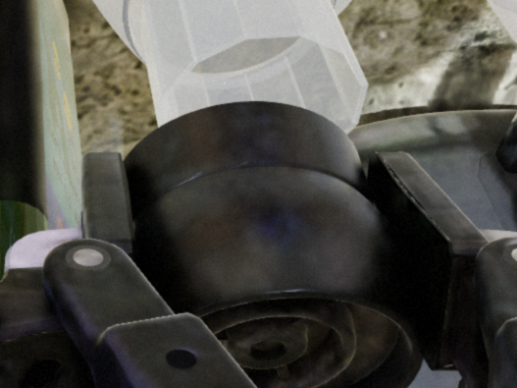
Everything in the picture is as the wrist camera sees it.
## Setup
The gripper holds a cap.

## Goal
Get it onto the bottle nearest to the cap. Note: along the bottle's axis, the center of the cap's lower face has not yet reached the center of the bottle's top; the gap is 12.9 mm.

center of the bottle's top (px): (262, 111)
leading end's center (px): (235, 187)
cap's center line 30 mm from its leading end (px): (262, 325)
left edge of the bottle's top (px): (161, 138)
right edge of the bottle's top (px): (366, 82)
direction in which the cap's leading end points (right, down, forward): [-0.02, -0.68, 0.73]
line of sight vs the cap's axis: 51°

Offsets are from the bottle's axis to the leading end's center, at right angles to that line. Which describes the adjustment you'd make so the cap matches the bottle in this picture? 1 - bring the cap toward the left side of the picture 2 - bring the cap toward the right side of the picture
2

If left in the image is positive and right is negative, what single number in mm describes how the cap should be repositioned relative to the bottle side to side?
-9.1 mm

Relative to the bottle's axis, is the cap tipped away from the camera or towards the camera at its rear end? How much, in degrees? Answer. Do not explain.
0°

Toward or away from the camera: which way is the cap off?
Away from the camera

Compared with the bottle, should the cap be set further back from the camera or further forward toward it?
Further forward
